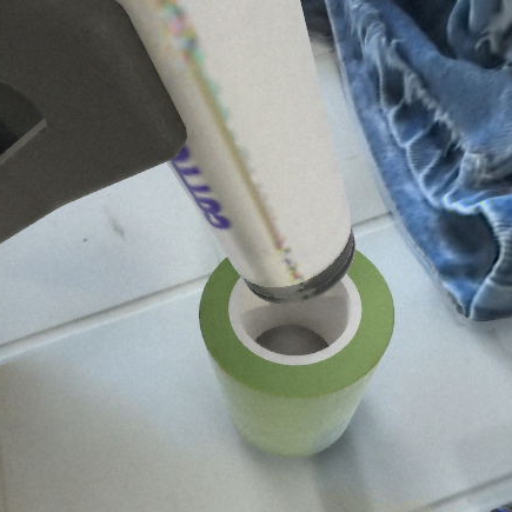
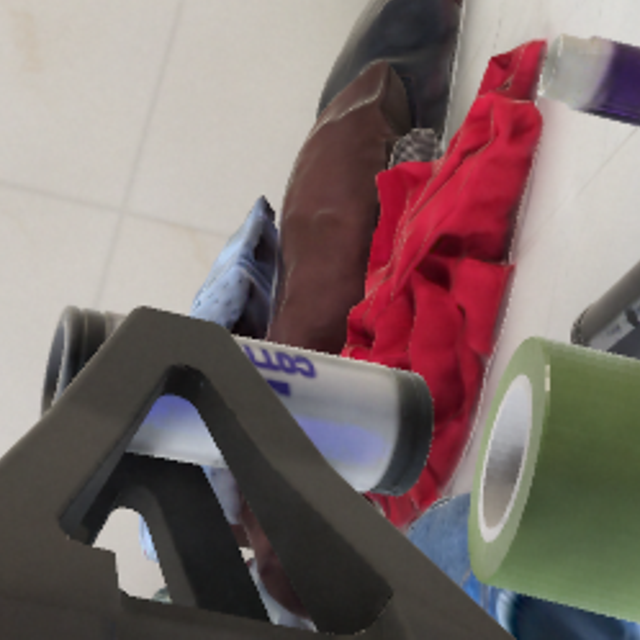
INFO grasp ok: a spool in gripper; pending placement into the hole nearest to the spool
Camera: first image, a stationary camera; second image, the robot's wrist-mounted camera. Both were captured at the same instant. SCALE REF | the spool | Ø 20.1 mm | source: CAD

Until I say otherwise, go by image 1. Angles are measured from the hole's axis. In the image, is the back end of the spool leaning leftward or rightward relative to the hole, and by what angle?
Leftward, 16.9°
